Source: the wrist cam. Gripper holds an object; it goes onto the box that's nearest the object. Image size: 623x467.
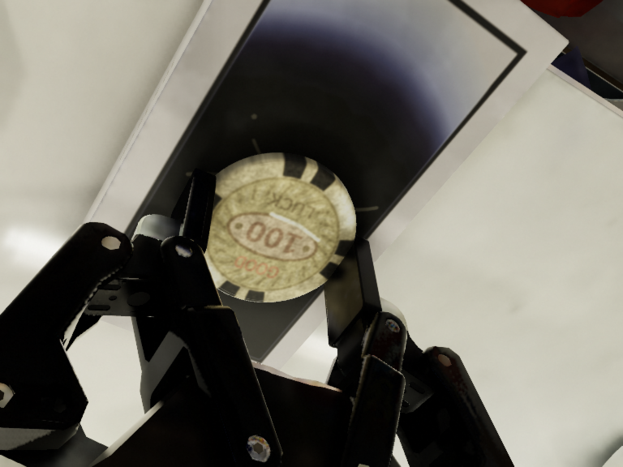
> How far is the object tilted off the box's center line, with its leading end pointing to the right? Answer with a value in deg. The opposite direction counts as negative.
0
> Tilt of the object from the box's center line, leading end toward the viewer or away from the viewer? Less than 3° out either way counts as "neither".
neither
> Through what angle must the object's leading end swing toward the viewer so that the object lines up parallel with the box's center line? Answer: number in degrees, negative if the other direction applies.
1
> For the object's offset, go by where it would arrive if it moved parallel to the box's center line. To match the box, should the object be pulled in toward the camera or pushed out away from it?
Pulled in
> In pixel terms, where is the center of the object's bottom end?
[271, 227]
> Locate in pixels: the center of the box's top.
[283, 184]
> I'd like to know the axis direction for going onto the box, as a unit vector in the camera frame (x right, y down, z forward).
[-0.09, -0.57, 0.81]
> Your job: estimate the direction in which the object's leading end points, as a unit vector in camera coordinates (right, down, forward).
[-0.10, -0.56, 0.82]
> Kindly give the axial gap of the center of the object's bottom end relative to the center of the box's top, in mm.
3 mm
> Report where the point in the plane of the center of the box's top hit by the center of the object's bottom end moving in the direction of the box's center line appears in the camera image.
[271, 222]
